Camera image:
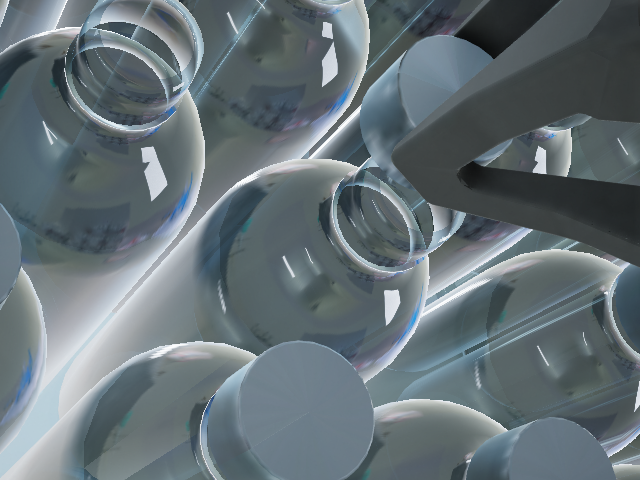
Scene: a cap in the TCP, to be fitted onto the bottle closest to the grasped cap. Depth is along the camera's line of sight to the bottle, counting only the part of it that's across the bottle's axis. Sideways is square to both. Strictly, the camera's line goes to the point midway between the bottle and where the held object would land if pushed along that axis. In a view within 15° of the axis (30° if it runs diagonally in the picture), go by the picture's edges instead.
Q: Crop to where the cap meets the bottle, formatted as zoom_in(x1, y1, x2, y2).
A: zoom_in(260, 10, 570, 320)
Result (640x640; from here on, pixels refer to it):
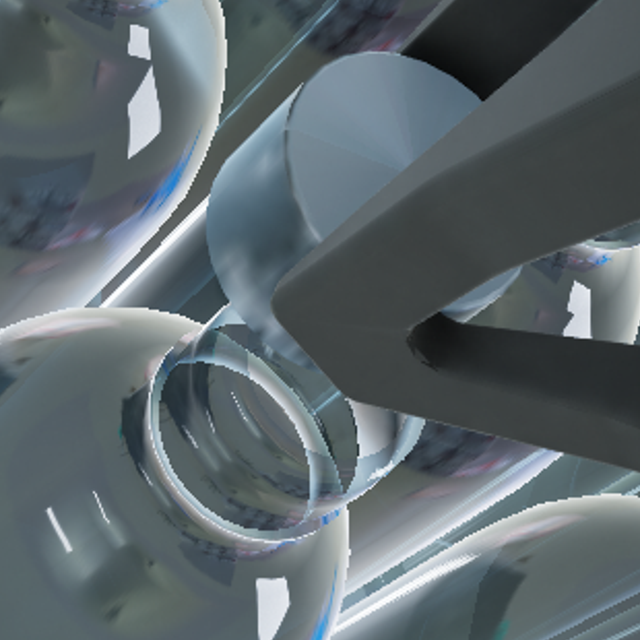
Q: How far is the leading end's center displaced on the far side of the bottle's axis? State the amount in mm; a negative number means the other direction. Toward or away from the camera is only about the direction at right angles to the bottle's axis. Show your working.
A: Leading end at [328, 252], bottle at [329, 371]
Gap along the axis ≈ 12.3 mm
Pushed straight on, it lands at [271, 302]
Its miss has a component of 0.5 px to the near side
Scale that way ≈ 7.37 px/mm
Offset = 0.5 / 7.37 = 0.1 mm
Answer: -0.1
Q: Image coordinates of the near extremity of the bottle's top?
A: [259, 432]
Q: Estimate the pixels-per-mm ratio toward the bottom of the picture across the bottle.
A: 9.4
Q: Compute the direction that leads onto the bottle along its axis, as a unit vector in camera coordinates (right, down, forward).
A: [-0.42, 0.35, 0.84]
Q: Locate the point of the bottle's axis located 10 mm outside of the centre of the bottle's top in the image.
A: [377, 333]
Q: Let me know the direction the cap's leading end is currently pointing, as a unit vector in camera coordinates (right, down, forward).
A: [-0.42, 0.35, 0.84]
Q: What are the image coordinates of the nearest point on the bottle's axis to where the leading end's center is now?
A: [389, 324]
